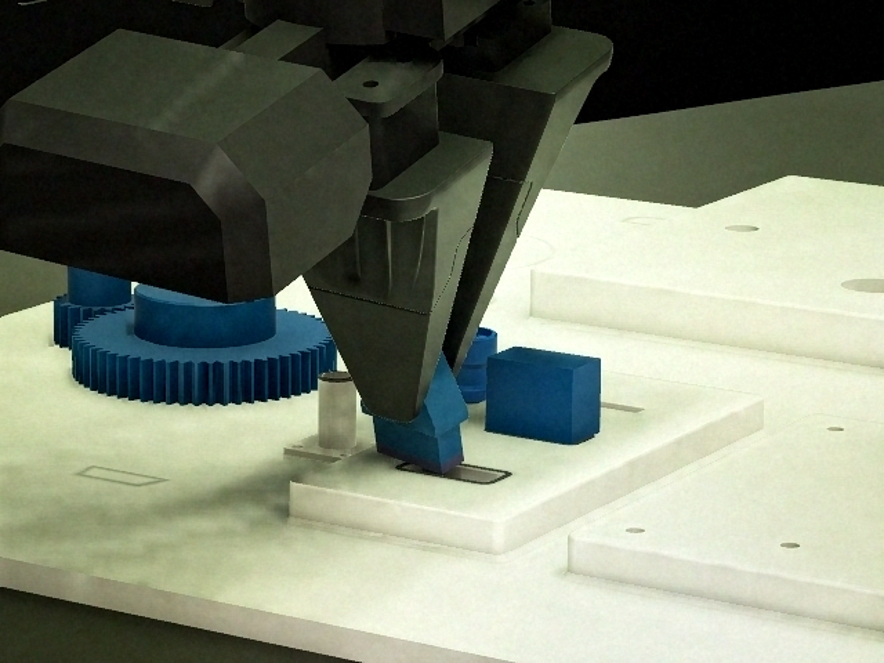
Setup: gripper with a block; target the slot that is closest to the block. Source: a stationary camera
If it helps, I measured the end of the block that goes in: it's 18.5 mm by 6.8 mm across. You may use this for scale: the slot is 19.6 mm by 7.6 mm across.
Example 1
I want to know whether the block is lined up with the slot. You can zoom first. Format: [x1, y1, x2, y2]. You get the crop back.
[330, 290, 610, 570]
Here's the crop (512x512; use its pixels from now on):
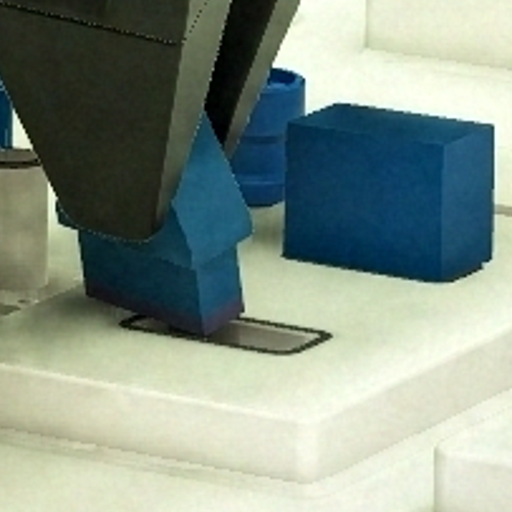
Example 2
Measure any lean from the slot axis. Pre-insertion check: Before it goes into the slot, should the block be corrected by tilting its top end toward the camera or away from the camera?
Its top end should be tilted 12.6° away from the camera.
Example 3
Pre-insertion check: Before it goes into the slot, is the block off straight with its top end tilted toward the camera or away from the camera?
Its top end is tilted 12.6° toward the camera.
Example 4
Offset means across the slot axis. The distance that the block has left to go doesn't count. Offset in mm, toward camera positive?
-4.7 mm
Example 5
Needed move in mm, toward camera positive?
4.7 mm
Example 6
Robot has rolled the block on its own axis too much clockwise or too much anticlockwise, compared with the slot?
clockwise
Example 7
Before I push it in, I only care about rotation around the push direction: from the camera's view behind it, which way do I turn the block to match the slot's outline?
Counterclockwise
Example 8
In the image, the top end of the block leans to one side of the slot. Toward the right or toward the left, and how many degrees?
Toward the left, 7.0°
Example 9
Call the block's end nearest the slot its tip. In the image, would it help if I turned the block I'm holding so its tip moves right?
No
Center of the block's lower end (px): [165, 304]
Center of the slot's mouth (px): [225, 329]
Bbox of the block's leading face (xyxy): [85, 271, 245, 337]
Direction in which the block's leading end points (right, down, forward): [0.11, 0.89, 0.44]
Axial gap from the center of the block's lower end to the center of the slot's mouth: 1.6 mm
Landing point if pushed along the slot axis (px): [165, 317]
